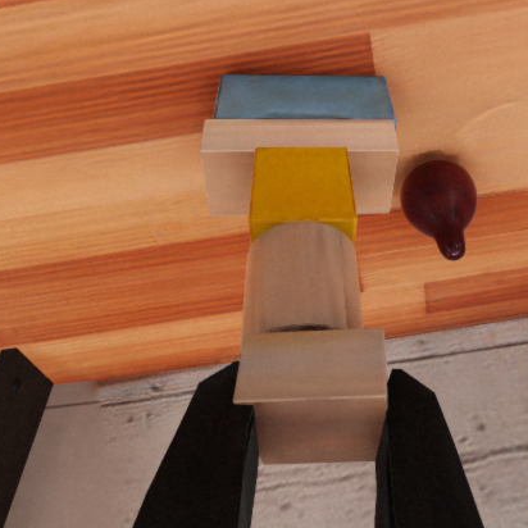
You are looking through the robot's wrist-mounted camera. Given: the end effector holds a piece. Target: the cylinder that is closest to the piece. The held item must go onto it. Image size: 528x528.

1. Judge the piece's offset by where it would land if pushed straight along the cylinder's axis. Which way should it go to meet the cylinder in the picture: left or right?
Left

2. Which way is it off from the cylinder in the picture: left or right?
Right

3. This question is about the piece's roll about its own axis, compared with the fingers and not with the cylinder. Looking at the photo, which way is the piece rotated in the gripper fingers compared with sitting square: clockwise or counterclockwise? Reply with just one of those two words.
counterclockwise

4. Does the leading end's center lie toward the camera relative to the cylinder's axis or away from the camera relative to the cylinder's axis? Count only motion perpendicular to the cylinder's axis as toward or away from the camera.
toward

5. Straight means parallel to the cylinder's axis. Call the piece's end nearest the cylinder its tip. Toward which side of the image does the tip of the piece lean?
Right

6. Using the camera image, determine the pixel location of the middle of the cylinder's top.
[303, 360]

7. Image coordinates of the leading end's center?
[322, 366]

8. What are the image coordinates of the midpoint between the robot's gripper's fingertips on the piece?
[321, 396]

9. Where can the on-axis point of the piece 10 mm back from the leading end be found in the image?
[320, 411]

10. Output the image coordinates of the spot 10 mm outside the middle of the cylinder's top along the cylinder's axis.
[304, 404]

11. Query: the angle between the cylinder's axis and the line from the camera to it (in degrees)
61 degrees

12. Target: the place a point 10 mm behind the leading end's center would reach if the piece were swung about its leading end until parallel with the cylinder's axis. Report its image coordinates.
[324, 411]

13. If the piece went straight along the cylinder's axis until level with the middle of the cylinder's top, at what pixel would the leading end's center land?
[321, 355]
